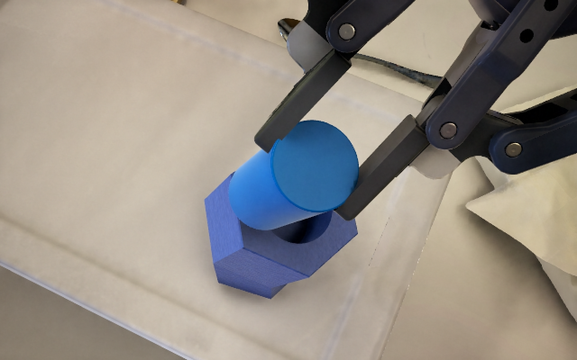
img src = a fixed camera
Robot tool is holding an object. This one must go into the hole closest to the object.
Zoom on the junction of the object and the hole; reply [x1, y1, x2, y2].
[100, 50, 370, 320]
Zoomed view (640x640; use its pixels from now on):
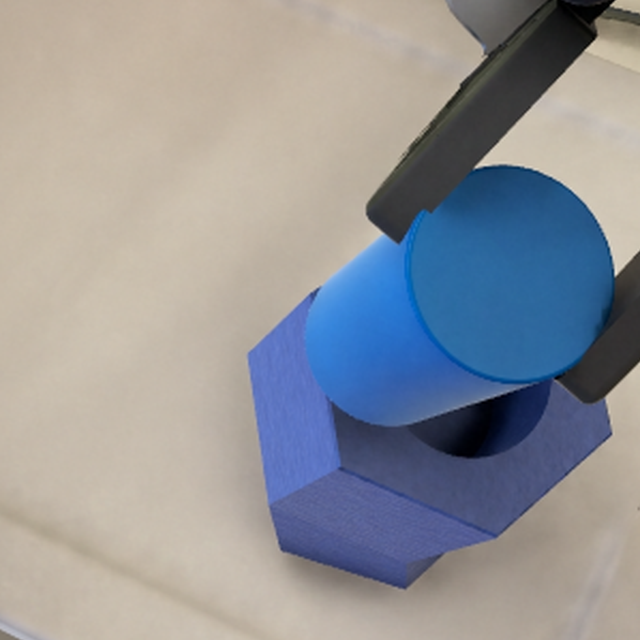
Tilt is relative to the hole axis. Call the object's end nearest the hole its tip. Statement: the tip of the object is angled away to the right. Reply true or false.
true
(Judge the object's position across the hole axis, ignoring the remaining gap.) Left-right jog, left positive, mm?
-19.2 mm
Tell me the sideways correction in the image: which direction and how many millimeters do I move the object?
Right, 19.2 mm
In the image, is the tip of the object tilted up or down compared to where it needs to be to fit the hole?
up
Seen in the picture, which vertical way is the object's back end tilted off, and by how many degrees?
Down, 5°
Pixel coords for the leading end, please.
(388, 340)
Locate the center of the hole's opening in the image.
(467, 365)
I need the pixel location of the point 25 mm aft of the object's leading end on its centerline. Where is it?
(433, 316)
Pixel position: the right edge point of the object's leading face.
(469, 348)
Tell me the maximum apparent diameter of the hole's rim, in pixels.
187
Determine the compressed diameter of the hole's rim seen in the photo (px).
167
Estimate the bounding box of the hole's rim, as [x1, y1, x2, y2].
[378, 276, 551, 457]
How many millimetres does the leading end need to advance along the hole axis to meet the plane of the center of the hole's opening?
11.3 mm
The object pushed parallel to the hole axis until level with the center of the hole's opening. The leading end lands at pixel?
(367, 355)
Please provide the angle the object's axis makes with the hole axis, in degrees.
6
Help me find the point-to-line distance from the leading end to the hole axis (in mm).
19.2
